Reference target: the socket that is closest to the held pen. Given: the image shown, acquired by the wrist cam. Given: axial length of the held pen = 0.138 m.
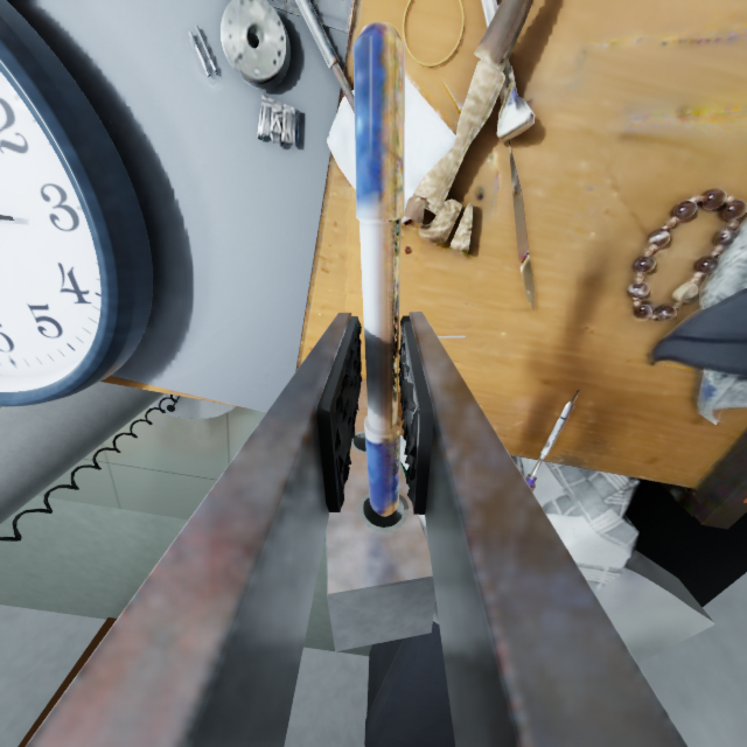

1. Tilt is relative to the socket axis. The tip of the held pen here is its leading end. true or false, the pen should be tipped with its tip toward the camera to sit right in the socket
true
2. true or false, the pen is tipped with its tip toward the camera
false
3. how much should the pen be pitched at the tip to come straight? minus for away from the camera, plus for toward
+5°
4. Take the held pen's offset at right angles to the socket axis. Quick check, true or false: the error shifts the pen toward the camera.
True
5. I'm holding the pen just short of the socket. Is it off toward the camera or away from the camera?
It's off toward the camera.
